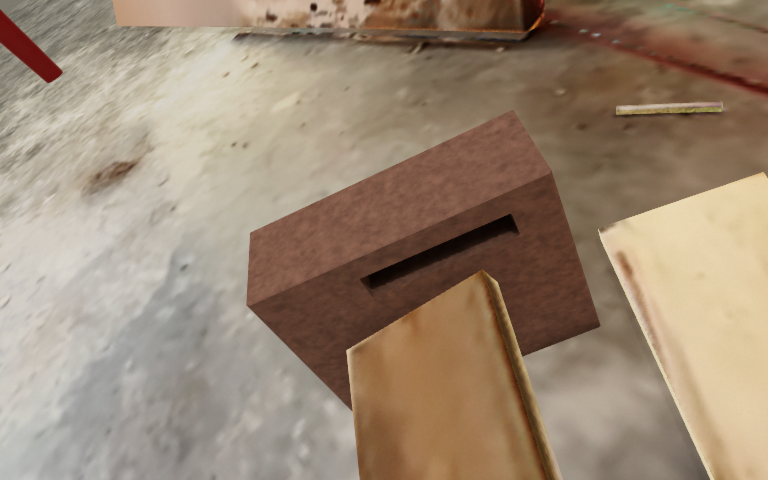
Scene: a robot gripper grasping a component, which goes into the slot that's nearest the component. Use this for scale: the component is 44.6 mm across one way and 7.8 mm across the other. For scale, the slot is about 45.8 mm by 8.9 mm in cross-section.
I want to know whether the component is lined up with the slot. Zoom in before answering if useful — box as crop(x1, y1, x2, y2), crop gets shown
crop(240, 60, 660, 480)
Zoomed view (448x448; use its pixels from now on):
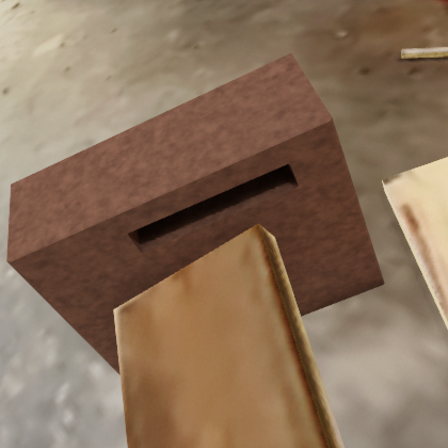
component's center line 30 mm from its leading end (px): (213, 386)
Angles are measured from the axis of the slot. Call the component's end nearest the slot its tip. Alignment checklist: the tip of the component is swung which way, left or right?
right
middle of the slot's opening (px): (212, 210)
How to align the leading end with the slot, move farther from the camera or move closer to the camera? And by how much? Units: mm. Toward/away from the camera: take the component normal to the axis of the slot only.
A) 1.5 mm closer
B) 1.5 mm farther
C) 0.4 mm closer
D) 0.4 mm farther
A
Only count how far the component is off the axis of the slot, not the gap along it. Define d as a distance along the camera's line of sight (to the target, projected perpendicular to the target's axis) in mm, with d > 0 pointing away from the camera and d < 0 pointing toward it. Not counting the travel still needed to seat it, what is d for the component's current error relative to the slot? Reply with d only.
1.5
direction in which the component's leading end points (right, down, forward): [-0.12, -0.69, 0.71]
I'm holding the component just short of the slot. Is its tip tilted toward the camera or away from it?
Toward the camera.
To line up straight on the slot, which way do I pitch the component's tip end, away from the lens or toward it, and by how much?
Away from the lens, 2.4°
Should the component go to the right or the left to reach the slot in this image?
The right
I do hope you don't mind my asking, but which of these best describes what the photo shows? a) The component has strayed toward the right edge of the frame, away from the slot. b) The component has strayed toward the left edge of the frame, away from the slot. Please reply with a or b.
b
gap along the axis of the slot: 17.5 mm
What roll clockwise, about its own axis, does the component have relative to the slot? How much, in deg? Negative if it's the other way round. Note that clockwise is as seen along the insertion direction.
-16.0
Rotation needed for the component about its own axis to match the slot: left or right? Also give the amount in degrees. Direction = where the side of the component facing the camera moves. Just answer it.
right, 16.0°
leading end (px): (190, 273)
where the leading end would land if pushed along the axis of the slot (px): (178, 223)
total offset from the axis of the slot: 9.8 mm
